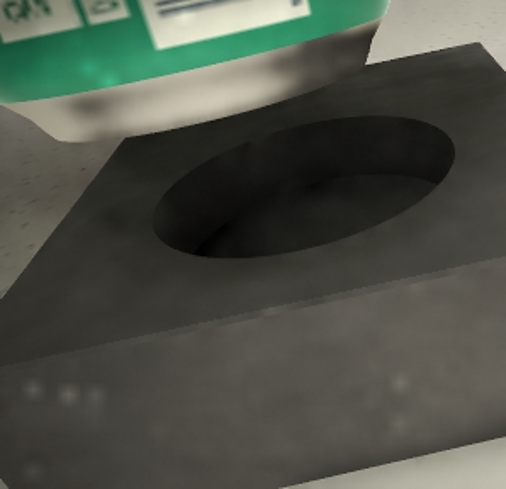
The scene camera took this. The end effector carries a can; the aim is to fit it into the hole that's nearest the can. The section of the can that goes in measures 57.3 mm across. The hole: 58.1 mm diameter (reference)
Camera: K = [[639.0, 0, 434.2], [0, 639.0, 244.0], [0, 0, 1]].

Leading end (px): (219, 95)
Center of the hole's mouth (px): (305, 174)
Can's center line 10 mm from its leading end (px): (196, 27)
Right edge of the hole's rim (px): (446, 133)
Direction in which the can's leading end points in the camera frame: [0.19, 0.89, 0.41]
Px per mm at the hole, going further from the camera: 2.0
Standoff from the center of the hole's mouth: 22.5 mm
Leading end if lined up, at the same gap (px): (271, 58)
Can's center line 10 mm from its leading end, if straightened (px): (195, 28)
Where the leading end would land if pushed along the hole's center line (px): (263, 222)
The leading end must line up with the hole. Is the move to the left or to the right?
Right
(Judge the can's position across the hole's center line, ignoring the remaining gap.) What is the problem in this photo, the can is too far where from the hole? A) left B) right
A
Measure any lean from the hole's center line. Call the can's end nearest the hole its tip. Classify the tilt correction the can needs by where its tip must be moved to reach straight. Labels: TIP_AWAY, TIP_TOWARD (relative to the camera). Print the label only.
TIP_AWAY
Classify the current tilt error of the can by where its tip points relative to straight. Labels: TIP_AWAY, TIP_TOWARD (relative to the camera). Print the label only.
TIP_TOWARD
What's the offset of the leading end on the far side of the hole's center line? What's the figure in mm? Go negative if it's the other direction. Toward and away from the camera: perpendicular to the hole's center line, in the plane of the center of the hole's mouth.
-15.3
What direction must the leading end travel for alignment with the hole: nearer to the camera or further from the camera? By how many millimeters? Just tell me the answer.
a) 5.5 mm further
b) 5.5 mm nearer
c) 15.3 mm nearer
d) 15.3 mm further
d
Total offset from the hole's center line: 18.1 mm
